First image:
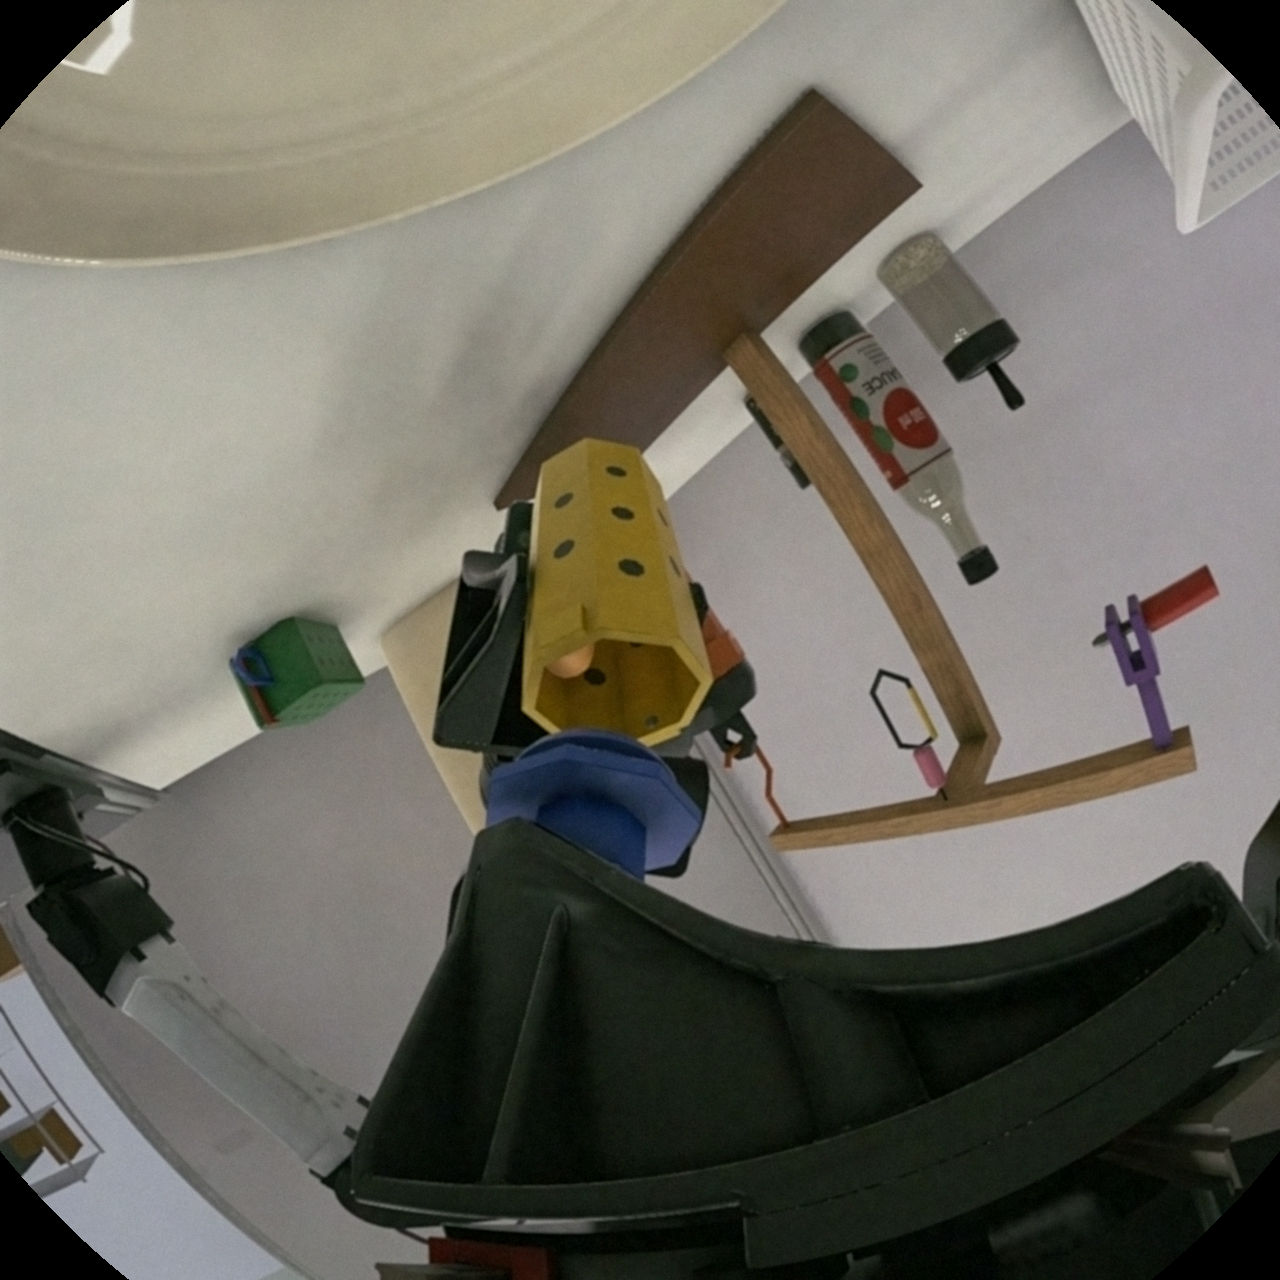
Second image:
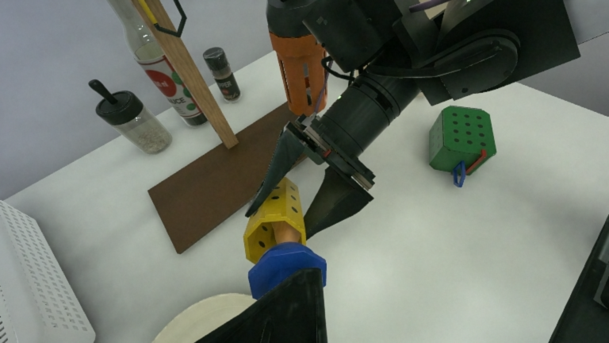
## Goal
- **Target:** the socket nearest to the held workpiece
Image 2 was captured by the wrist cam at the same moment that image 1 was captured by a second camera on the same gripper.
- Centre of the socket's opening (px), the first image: (617, 696)
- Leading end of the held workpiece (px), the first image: (595, 776)
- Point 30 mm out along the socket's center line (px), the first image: (628, 800)
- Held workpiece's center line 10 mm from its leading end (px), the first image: (590, 810)
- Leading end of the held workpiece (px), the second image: (287, 261)
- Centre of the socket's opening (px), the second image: (275, 245)
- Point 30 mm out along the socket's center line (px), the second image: (273, 274)
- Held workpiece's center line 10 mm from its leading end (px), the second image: (288, 274)
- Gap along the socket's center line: 20.0 mm
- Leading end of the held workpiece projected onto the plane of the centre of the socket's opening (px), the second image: (286, 243)
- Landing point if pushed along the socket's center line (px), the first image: (590, 710)
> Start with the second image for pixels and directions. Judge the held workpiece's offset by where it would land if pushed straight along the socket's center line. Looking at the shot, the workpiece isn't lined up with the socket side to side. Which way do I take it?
Left
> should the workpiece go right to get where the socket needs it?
no
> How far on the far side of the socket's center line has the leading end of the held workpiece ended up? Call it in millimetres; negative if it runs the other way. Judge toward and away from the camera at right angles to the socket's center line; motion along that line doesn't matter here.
-1.7
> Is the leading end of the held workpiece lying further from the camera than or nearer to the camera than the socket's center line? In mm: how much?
1.7 mm nearer
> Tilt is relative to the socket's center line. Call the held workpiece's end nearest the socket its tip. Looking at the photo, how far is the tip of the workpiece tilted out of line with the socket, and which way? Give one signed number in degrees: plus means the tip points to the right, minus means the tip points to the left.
-5°
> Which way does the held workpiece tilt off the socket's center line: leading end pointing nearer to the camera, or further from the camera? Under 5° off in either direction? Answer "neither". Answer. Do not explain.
Nearer
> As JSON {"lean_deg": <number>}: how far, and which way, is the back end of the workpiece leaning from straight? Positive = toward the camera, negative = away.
{"lean_deg": -10}
